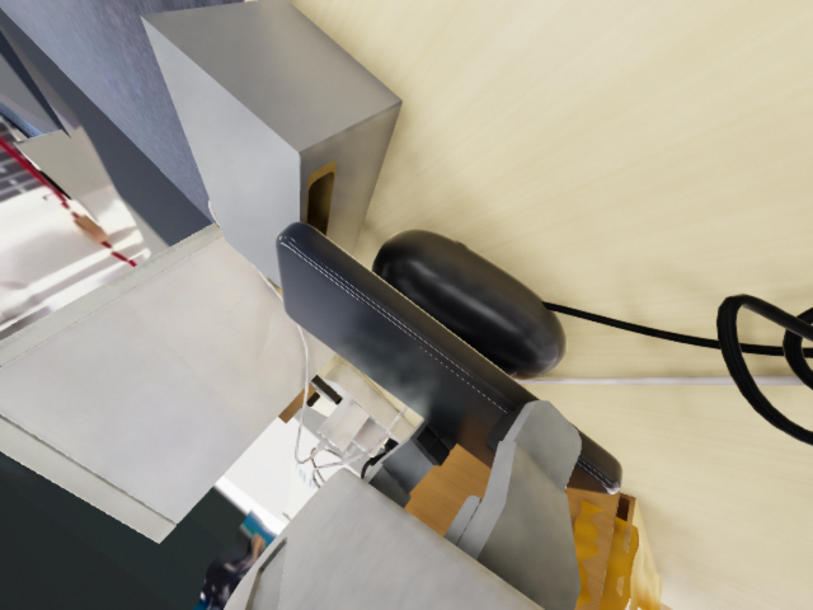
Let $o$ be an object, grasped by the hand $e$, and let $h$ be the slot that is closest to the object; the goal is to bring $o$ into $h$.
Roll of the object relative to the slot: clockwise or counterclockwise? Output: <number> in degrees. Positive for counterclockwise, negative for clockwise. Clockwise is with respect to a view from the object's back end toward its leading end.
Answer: 0
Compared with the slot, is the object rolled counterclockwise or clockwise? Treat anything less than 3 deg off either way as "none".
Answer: none
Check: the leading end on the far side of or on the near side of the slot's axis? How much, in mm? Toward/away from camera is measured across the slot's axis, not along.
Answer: near side, 6 mm
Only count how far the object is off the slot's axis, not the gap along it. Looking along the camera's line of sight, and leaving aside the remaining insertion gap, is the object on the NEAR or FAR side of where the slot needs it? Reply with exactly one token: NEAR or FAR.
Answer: NEAR
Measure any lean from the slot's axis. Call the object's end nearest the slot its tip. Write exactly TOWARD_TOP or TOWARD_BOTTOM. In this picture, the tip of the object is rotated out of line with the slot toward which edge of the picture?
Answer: TOWARD_BOTTOM
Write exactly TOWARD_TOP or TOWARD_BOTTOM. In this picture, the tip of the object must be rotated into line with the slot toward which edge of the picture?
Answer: TOWARD_TOP
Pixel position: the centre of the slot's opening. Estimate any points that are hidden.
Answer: [316, 239]
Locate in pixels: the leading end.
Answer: [286, 273]
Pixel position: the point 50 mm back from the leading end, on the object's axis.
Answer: [381, 345]
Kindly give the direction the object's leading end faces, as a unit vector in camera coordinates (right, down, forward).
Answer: [-0.80, -0.60, -0.02]
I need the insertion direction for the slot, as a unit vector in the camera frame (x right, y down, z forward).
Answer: [-0.76, -0.65, -0.01]
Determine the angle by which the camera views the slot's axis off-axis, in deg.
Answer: 69 deg
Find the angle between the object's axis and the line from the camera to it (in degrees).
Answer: 69 deg
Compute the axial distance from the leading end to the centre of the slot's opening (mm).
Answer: 3 mm
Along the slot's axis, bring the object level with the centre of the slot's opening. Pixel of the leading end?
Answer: [281, 269]
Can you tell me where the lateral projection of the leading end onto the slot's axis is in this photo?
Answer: [320, 244]
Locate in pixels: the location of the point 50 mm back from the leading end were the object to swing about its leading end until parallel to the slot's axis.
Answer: [376, 351]
